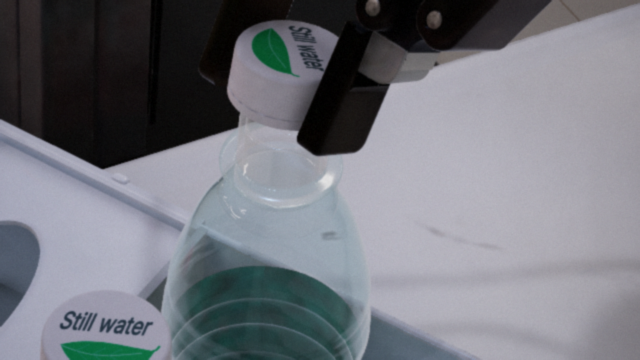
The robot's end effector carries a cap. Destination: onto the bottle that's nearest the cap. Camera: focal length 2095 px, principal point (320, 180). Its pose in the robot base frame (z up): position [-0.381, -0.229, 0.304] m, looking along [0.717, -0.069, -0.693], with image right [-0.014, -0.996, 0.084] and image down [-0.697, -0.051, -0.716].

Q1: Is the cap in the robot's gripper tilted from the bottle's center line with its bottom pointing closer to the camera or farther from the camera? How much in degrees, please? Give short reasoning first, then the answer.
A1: Bottom at (286, 97)
10 mm back along its center line: (291, 66)
If it were straight, that would be at (289, 69)
The difference has a component of 3.6 px farther from the camera
At about 2.43 px/mm, that's 3.6 / 2.43 = 1.5 mm
Its tail end leans asin(1.5 / 10) = 9° that way, so its bottom points closer to the camera
Final answer: Closer, 9 degrees
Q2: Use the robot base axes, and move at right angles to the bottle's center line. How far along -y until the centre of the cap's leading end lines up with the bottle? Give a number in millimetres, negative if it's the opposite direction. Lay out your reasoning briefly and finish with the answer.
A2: Move right ≈ 0.2 mm, along [-0.07, -1.00, 0.00]
Move farther from the camera ≈ -1.8 mm, along [1.00, -0.07, 0.00]
y: 0.2 × -1.0 + -1.8 × -0.07 = -0.1 mm
Final answer: 0.1
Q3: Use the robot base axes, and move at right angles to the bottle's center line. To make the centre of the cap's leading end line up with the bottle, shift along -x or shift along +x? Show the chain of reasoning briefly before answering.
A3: Move right ≈ 0.2 mm, along [-0.07, -1.00, 0.00]
Move farther from the camera ≈ -1.8 mm, along [1.00, -0.07, 0.00]
x: 0.2 × -0.07 + -1.8 × 1.0 = -1.8 mm
Final answer: -x
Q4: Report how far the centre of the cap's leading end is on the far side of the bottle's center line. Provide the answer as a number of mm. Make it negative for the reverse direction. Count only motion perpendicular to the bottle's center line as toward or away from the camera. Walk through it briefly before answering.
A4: Bottom at (286, 97), bottle at (285, 119)
Gap along the axis ≈ 6.8 mm
Pushed straight on, it lands at (285, 115)
Its miss has a component of 4.4 px farther from the camera
Scale that way ≈ 2.45 px/mm
Offset = 4.4 / 2.45 = 1.8 mm
Final answer: 1.8
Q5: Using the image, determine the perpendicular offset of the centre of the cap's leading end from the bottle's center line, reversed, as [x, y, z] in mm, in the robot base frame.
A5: [-1.8, -0.1, 0.0]
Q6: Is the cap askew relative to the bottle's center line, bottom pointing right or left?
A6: Left
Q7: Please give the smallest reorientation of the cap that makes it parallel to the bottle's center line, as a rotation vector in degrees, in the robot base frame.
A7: [-3, -8, 0]
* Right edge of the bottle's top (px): (332, 124)
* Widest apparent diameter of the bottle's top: 92 px
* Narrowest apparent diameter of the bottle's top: 62 px
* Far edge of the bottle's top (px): (288, 88)
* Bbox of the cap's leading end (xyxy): [227, 64, 346, 131]
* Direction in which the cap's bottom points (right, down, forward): [-0.14, 0.81, 0.58]
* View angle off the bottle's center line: 48 degrees
